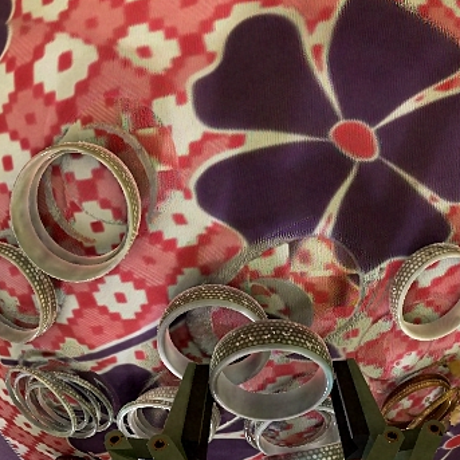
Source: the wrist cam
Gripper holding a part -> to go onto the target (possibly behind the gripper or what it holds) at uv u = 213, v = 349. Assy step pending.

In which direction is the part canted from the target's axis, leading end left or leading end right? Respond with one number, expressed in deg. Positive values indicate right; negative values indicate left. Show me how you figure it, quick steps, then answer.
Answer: Leading end at (270, 362)
10 mm back along its center line: (271, 376)
If it were straight, that would be at (272, 374)
The difference has a component of 1.1 px left
At about 1.88 px/mm, that's 1.1 / 1.88 = 0.6 mm
Its back end leans asin(0.6 / 10) = 3° that way, so its leading end points right
=> +3
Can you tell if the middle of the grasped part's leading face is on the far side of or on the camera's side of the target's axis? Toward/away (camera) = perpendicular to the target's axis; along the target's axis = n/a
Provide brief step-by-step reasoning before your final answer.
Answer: Leading end at (270, 362), target at (213, 349)
Gap along the axis ≈ 5.6 mm
Pushed straight on, it lands at (269, 355)
Its miss has a component of 8.0 px away from the camera
Scale that way ≈ 1.36 px/mm
Offset = 8.0 / 1.36 = 5.9 mm
=> far side
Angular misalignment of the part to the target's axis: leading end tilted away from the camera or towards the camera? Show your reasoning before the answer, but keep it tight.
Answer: Leading end at (270, 362)
10 mm back along its center line: (271, 376)
If it were straight, that would be at (272, 374)
The difference has a component of 1.4 px away from the camera
At about 1.34 px/mm, that's 1.4 / 1.34 = 1.0 mm
Its back end leans asin(1.0 / 10) = 6° that way, so its leading end points towards the camera
=> towards
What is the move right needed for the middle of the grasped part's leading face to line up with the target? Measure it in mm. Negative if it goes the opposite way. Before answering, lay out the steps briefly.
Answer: Leading end at (270, 362), target at (213, 349)
Gap along the axis ≈ 5.6 mm
Pushed straight on, it lands at (269, 355)
Its miss has a component of 55.9 px right
Scale that way ≈ 1.79 px/mm
Offset = 55.9 / 1.79 = 31.2 mm
=> -31.2
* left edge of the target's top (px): (156, 349)
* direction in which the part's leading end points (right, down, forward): [-0.02, -0.52, 0.85]
